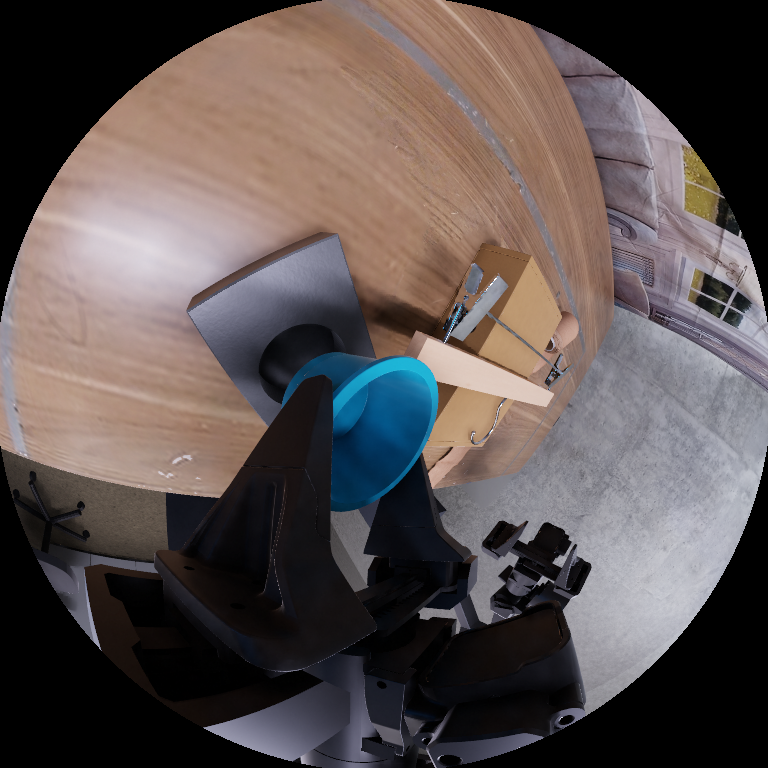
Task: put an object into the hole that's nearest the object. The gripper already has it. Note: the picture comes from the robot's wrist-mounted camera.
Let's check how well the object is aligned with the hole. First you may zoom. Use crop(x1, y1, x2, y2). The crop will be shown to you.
crop(180, 270, 450, 540)
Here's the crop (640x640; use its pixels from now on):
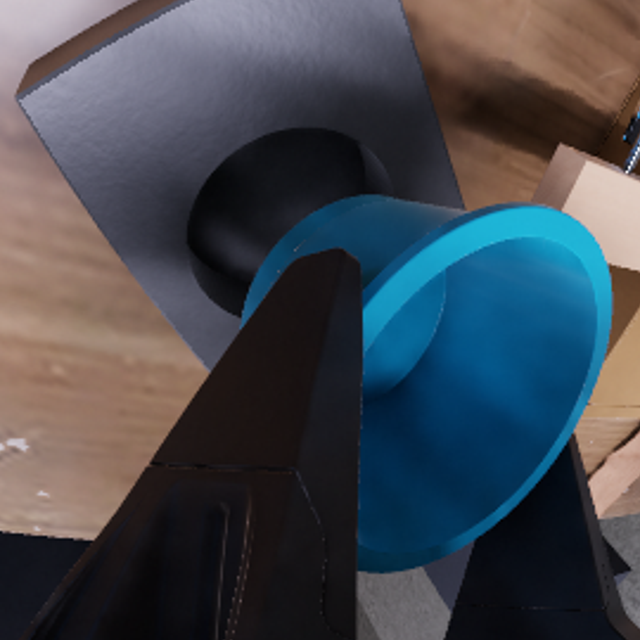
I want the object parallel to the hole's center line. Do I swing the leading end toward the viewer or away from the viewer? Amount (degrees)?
toward, 1°
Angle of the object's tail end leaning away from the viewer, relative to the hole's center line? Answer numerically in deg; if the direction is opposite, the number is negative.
-1
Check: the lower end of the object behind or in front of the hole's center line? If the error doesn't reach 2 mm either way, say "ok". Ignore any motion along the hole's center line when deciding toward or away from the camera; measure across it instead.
in front
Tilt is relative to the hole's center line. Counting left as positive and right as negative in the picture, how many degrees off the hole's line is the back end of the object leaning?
-13°
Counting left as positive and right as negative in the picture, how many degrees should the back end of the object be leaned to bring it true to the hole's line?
13°
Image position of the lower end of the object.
(351, 313)
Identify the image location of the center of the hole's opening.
(295, 232)
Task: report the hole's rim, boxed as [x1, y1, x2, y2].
[186, 127, 395, 323]
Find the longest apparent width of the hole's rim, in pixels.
219 px
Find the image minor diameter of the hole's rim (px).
184 px
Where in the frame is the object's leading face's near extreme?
(296, 223)
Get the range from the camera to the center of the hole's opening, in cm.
18.5 cm
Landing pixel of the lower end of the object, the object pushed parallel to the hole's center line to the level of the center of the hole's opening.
(289, 214)
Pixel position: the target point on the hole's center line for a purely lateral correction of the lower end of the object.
(357, 333)
